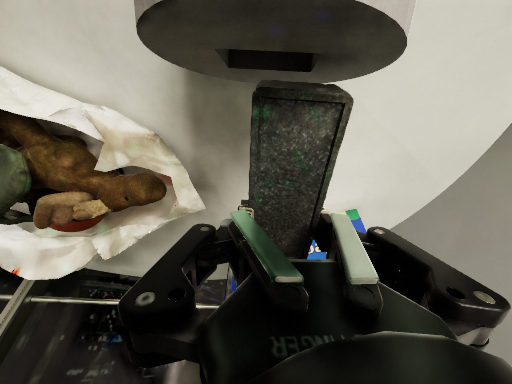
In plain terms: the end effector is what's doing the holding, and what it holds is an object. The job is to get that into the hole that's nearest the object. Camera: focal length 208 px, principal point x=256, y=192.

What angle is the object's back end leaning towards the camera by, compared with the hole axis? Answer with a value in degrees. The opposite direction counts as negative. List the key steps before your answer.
If it were straight, the object would be seen about 80° from end-on
It's seen about 97° from end-on
Its back end leans 97 - 80 = 17° further from the camera, so its leading end points nearer to the camera
=> -17

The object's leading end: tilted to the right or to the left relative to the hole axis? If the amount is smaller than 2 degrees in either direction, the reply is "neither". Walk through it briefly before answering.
Leading end at x=301, y=84
50 mm back along its center line: x=288, y=169
If it were straight, that would be at x=290, y=177
The difference has a component of 1.7 px to the left
At about 1.61 px/mm, that's 1.7 / 1.61 = 1.1 mm
Its back end leans asin(1.1 / 50) = 1° that way, so its leading end points to the right
=> neither

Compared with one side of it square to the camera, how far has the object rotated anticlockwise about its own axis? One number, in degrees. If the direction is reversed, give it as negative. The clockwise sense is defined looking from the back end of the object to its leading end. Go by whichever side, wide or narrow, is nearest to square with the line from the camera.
-6

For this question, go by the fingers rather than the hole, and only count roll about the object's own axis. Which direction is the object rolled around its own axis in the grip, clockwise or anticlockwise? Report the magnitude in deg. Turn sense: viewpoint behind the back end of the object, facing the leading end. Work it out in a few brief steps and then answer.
Across its leading end, its midline runs from x=258, y=81 to x=345, y=87
Square in the fingers, that would run from x=257, y=82 to x=343, y=86
So it's rolled about 8° anticlockwise
=> 8 degrees anticlockwise

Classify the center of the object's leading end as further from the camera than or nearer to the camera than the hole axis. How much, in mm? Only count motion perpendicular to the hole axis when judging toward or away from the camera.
4.9 mm nearer

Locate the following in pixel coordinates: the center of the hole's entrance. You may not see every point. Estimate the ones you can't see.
x=268, y=61

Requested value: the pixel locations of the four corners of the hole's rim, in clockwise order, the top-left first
x=213, y=48, x=323, y=53, x=310, y=72, x=228, y=68

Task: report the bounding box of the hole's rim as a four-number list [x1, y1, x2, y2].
[213, 48, 323, 72]

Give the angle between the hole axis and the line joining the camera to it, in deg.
75

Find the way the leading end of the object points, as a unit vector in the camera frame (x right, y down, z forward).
[0.05, -0.82, -0.57]

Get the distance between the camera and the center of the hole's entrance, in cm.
13.2 cm

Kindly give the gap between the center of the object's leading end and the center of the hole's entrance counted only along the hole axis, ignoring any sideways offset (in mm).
11.3

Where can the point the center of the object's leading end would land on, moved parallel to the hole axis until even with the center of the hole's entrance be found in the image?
x=304, y=60
